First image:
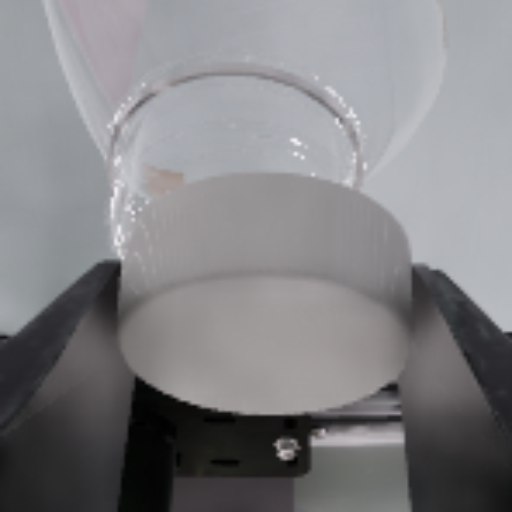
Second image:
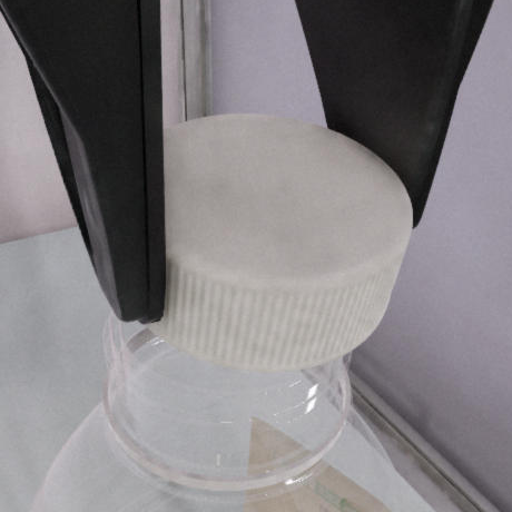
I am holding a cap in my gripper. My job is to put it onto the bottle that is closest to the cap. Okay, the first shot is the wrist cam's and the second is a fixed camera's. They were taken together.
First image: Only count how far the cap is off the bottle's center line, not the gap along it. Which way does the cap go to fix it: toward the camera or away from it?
Away from the camera, 2 mm.
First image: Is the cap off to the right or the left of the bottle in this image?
The right
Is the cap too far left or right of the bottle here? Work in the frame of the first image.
right
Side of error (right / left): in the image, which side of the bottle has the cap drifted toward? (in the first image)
Right
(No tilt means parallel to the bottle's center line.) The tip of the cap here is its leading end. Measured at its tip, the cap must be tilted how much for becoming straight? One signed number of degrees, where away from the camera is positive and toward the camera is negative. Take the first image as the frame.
+10°
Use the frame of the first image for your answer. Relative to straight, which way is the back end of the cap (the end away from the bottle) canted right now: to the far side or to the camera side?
Far side
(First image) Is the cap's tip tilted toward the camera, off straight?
Yes.
